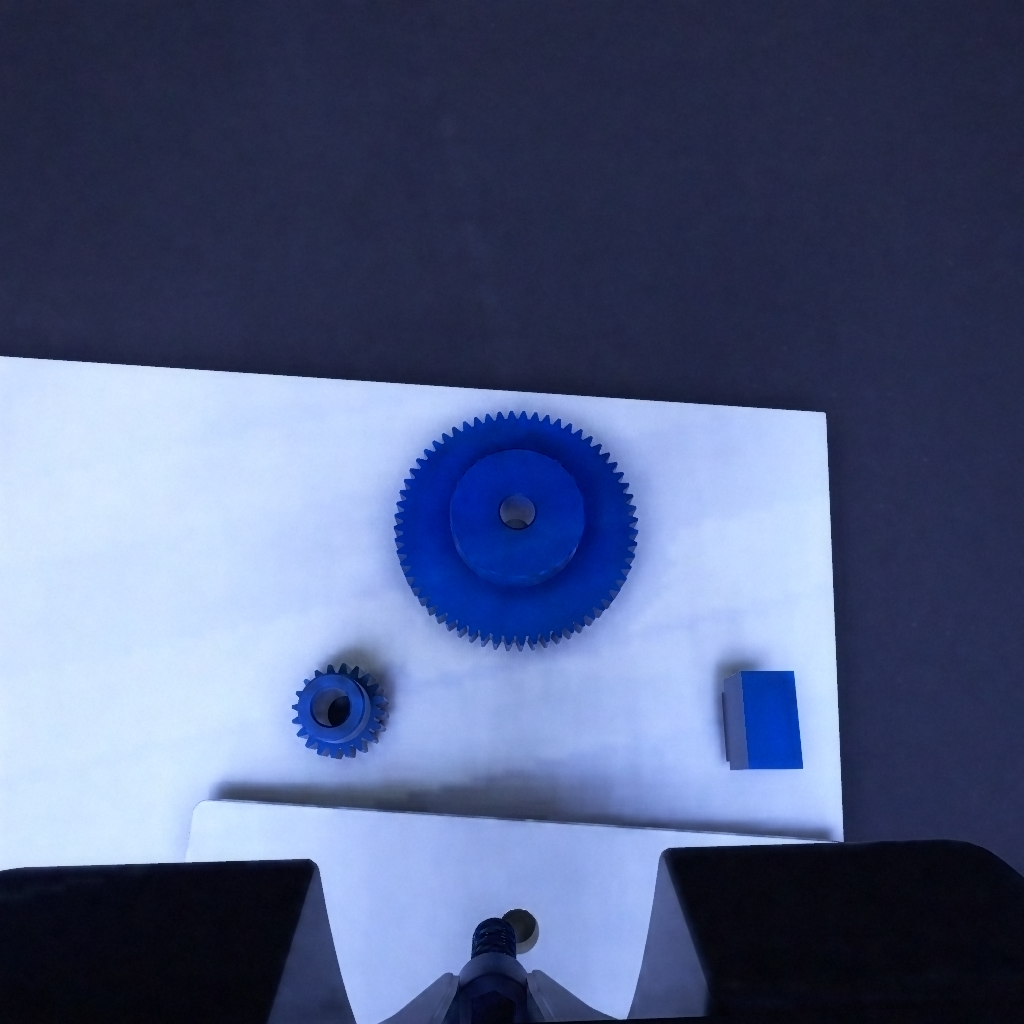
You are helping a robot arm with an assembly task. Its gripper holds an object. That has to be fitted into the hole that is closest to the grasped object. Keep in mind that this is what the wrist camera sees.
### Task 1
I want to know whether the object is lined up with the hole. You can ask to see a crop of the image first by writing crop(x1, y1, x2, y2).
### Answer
crop(400, 830, 580, 1010)
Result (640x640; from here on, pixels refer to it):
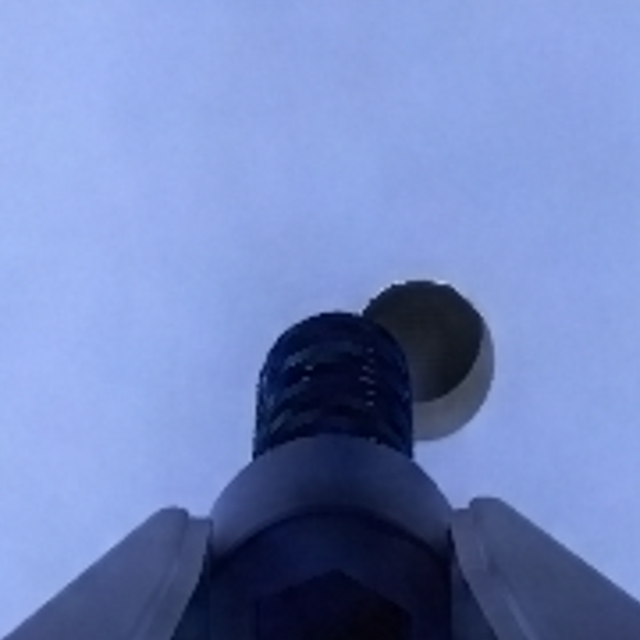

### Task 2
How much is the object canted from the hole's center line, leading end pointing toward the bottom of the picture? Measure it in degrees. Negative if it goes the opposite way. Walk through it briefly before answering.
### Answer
Leading end at [335, 384]
20 mm back along its center line: [331, 567]
If it were straight, that would be at [336, 453]
The difference has a component of 116.2 px toward the bottom of the picture
At about 23.78 px/mm, that's 116.2 / 23.78 = 4.9 mm
Its tail end leans asin(4.9 / 20) = 14° that way, so its leading end points toward the top of the picture
Final answer: -14

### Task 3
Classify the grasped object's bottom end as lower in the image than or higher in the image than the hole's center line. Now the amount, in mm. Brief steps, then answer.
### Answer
Leading end at [335, 384], hole at [420, 360]
Gap along the axis ≈ 31.2 mm
Pushed straight in, it lands at [333, 303]
Its miss has a component of 56.4 px toward the top of the picture
Scale that way ≈ 17.64 px/mm
Offset = 56.4 / 17.64 = 3.2 mm
Final answer: Higher, 3.2 mm

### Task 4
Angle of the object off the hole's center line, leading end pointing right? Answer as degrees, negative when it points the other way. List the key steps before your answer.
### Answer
Leading end at [335, 384]
20 mm back along its center line: [331, 567]
If it were straight, that would be at [336, 453]
The difference has a component of 4.4 px left
At about 21.51 px/mm, that's 4.4 / 21.51 = 0.2 mm
Its tail end leans asin(0.2 / 20) = 1° that way, so its leading end points right
Final answer: +1
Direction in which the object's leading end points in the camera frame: [-0.01, 0.05, 1.00]
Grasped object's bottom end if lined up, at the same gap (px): [437, 451]
